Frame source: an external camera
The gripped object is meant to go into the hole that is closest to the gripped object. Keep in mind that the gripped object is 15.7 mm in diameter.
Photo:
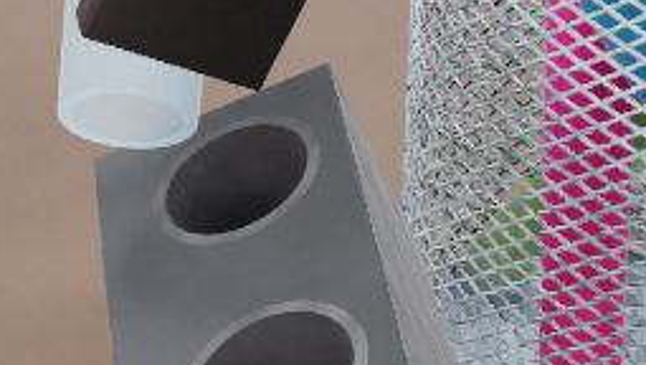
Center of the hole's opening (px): [235, 178]
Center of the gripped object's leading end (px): [127, 117]
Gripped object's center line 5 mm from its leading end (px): [131, 75]
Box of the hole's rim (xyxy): [165, 124, 308, 234]
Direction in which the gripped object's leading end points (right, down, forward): [-0.09, 0.90, 0.43]
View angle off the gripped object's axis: 65°
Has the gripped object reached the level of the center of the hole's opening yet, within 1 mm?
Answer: No
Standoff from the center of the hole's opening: 14 mm
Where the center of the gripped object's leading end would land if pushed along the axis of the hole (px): [178, 204]
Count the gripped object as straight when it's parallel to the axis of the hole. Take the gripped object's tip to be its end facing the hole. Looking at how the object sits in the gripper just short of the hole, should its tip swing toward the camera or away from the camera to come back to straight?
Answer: Its tip should swing 5° away from the camera.
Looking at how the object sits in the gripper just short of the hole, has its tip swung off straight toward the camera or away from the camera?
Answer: Its tip has swung 5° toward the camera.
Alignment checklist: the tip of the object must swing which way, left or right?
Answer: right
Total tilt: 32°
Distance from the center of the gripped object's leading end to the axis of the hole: 7 mm
